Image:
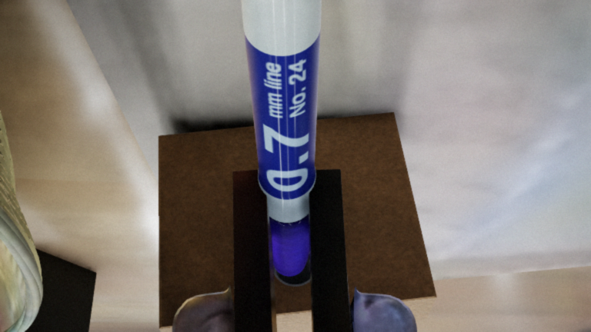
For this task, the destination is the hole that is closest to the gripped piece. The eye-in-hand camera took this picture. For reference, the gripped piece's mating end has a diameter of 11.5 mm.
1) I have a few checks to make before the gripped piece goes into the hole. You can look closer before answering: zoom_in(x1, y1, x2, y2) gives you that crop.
zoom_in(200, 152, 380, 332)
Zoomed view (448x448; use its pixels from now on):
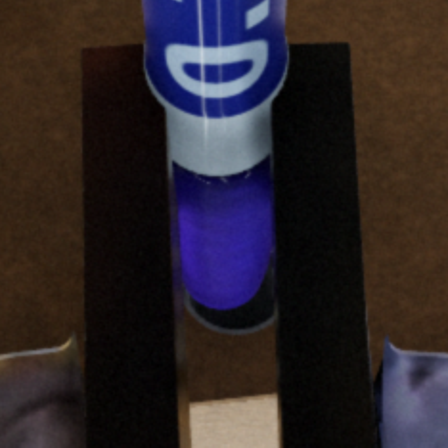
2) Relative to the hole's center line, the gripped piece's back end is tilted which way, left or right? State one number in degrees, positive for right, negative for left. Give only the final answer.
1
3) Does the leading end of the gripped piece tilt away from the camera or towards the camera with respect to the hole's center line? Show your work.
If it were straight, the gripped piece would be seen about 23° from end-on
It's seen about 18° from end-on
Its back end leans 23 - 18 = 5° towards the camera, so its leading end points away from the camera
Answer: Away
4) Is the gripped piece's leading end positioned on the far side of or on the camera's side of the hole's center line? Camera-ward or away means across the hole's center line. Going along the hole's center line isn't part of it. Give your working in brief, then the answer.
Leading end at (222, 269), hole at (236, 279)
Gap along the axis ≈ 17.5 mm
Pushed straight in, it lands at (226, 325)
Its miss has a component of 45.0 px towards the camera
Scale that way ≈ 7.62 px/mm
Offset = 45.0 / 7.62 = 5.9 mm
Answer: Camera's side
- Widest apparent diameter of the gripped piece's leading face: 86 px
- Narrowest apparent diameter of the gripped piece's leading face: 82 px
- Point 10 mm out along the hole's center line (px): (235, 247)
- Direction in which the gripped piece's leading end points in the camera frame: [0.00, 0.45, 0.90]
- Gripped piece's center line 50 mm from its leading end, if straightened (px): (208, 43)
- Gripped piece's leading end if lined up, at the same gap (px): (233, 220)
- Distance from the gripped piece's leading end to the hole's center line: 6.1 mm
